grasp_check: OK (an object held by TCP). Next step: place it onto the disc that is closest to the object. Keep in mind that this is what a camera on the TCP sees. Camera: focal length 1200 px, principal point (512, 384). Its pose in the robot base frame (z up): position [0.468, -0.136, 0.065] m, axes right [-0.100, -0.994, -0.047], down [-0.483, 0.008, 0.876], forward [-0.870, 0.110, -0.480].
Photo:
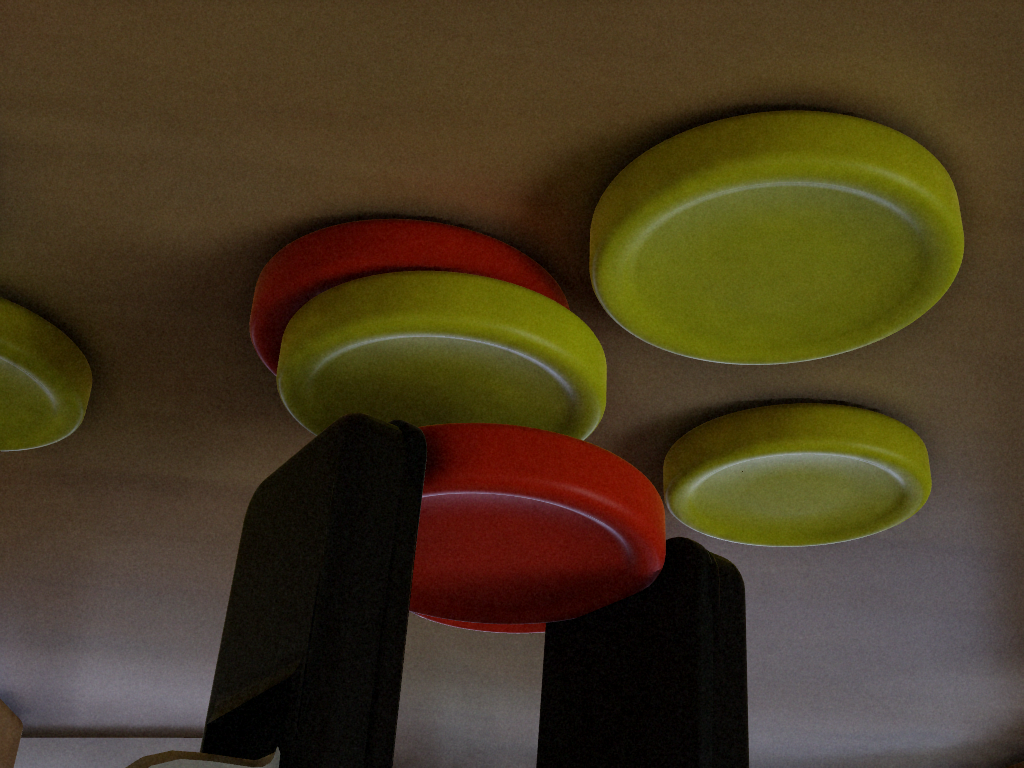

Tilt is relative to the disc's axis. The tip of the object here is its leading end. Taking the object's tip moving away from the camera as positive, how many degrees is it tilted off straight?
3.7°

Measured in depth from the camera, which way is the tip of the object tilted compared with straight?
Away from the camera

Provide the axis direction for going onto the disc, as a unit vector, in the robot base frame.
[0.00, 0.00, -1.00]

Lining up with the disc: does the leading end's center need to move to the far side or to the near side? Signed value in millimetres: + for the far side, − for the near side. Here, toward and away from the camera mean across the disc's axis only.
0.4

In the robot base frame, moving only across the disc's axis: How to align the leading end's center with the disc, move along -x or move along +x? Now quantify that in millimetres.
0.5 mm +x

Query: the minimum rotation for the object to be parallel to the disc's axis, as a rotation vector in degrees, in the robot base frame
[0, -4, 0]

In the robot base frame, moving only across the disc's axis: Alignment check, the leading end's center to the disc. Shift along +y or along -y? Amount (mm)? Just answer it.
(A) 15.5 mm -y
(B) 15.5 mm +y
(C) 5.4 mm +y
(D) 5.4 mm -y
C

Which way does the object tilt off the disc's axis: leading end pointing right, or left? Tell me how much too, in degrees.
0.6° right

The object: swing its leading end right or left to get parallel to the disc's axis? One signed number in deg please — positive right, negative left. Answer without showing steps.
-0.6

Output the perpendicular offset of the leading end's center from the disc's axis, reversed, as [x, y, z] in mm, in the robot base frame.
[0.5, 5.4, 0.0]

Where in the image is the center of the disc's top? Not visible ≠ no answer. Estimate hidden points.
(441, 408)

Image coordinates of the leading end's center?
(491, 505)

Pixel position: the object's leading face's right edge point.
(662, 519)

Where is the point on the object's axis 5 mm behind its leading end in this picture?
(488, 555)

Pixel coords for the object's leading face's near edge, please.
(502, 418)

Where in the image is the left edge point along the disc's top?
(274, 396)

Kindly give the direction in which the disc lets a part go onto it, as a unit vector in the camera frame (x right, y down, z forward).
[0.05, -0.88, 0.48]

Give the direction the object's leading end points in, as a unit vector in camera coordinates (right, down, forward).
[0.05, -0.84, 0.54]

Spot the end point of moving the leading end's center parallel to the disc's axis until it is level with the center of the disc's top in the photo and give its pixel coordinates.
(497, 410)

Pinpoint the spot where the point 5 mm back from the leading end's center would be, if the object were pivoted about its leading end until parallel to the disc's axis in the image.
(488, 556)

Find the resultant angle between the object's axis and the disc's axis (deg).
3.7
